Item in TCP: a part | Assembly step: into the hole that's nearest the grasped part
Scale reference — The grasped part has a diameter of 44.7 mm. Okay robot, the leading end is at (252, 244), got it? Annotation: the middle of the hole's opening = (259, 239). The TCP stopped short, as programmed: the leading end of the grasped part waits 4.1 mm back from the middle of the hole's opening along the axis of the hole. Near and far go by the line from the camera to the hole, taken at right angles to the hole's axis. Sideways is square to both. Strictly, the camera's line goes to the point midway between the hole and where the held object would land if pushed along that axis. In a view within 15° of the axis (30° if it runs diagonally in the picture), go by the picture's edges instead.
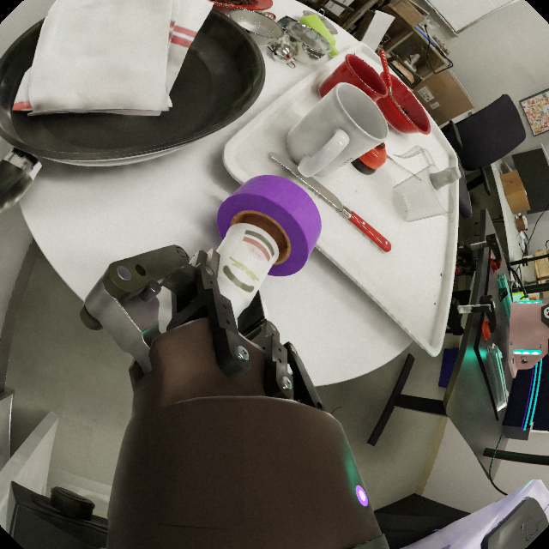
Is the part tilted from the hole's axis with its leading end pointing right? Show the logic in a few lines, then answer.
Leading end at (252, 244)
30 mm back along its center line: (235, 273)
If it were straight, that would be at (232, 270)
The difference has a component of 3.9 px right
At about 1.39 px/mm, that's 3.9 / 1.39 = 2.8 mm
Its tail end leans asin(2.8 / 30) = 5° that way, so its leading end points left
Final answer: No
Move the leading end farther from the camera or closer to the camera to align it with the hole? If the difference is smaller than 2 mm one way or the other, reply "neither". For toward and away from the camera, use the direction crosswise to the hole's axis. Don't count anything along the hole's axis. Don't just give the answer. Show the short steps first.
Leading end at (252, 244), hole at (259, 239)
Gap along the axis ≈ 4.1 mm
Pushed straight in, it lands at (255, 241)
Its miss has a component of 3.9 px farther from the camera
Scale that way ≈ 0.82 px/mm
Offset = 3.9 / 0.82 = 4.8 mm
Final answer: Closer
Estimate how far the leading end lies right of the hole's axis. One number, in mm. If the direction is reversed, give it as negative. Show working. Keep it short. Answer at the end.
Leading end at (252, 244), hole at (259, 239)
Gap along the axis ≈ 4.1 mm
Pushed straight in, it lands at (255, 241)
Its miss has a component of 2.0 px left
Scale that way ≈ 1.27 px/mm
Offset = 2.0 / 1.27 = 1.6 mm
Final answer: -1.6
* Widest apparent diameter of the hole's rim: 62 px
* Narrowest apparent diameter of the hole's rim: 40 px
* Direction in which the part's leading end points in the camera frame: [0.37, -0.75, 0.54]
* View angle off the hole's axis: 49°
